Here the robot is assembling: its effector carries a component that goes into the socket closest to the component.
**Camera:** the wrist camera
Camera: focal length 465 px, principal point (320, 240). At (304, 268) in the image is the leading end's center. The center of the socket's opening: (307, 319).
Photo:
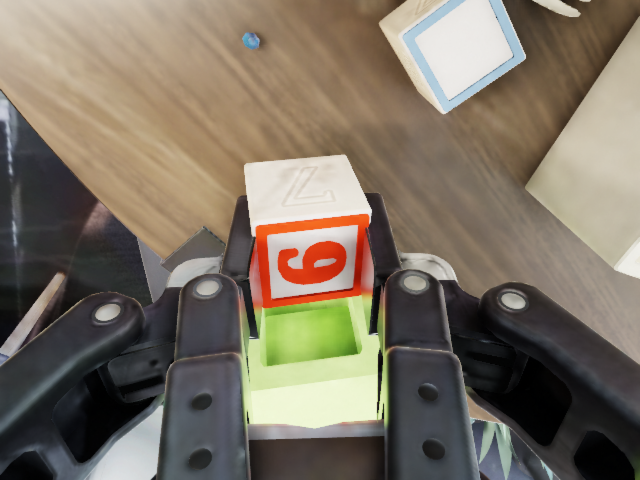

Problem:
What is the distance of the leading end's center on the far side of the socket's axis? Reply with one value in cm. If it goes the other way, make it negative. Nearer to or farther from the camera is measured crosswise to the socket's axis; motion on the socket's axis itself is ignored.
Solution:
0.48

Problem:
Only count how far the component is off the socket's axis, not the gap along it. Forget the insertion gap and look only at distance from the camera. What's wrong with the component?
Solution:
Too far from the camera.

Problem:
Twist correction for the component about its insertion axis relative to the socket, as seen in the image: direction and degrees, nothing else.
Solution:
clockwise 4.3°

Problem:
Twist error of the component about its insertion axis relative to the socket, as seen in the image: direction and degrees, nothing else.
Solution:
counterclockwise 4.3°

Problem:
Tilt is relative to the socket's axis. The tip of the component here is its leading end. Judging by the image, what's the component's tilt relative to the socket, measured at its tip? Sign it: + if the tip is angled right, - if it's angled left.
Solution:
-4.3°

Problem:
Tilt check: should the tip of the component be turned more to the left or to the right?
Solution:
right

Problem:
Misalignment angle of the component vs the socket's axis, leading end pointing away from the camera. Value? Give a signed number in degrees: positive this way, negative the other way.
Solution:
-3.6

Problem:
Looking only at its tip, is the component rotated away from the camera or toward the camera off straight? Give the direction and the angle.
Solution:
Toward the camera, 3.6°

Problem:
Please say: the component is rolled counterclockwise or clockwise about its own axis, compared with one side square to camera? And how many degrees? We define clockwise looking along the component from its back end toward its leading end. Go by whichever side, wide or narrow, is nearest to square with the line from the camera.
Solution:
8.4° counterclockwise
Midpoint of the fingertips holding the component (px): (309, 218)
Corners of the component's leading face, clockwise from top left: (251, 243), (341, 233), (365, 297), (259, 311)
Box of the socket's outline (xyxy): [258, 277, 363, 367]
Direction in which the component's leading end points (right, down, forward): [0.00, 0.78, 0.63]
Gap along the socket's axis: 1.87 cm
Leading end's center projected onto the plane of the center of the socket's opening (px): (309, 307)
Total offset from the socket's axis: 0.49 cm
